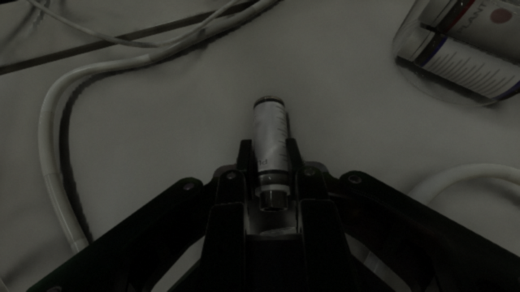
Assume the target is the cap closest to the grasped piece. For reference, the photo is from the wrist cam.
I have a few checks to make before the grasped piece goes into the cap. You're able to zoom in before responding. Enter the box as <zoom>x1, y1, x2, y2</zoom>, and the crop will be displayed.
<zoom>190, 90, 350, 250</zoom>
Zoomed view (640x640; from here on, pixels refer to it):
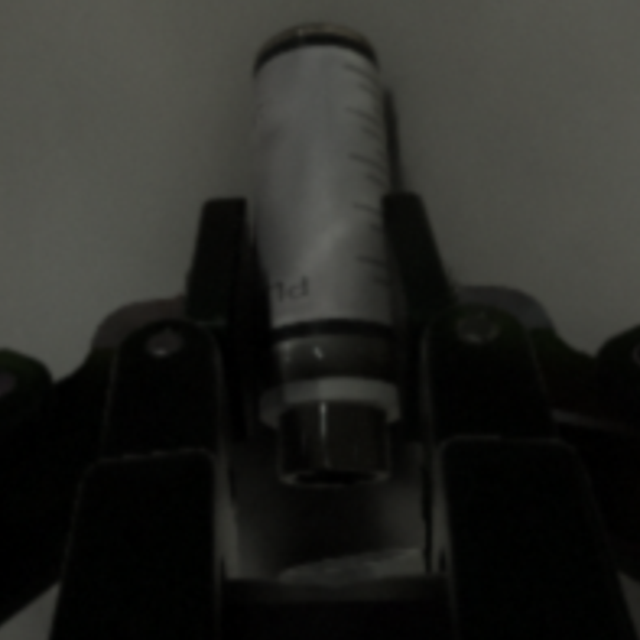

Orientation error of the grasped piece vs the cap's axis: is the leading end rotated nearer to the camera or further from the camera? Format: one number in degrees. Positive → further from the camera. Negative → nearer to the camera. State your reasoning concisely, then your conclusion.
If it were straight, the grasped piece would be seen about 91° from end-on
It's seen about 98° from end-on
Its tail end leans 98 - 91 = 7° further from the camera, so its leading end points nearer to the camera
So: -7

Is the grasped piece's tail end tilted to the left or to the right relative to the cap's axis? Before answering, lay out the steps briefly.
Leading end at x=334, y=478
50 mm back along its center line: x=320, y=182
If it were straight, that would be at x=282, y=169
The difference has a component of 36.1 px to the right
At about 5.8 px/mm, that's 36.1 / 5.8 = 6.2 mm
Its tail end leans asin(6.2 / 50) = 7° that way, so its leading end points to the left
So: Right
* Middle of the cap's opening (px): x=350, y=562
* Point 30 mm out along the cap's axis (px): x=317, y=367
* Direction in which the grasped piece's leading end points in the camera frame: [0.02, 0.89, -0.45]

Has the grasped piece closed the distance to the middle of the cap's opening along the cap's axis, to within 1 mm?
No
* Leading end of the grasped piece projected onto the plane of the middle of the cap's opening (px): x=350, y=568
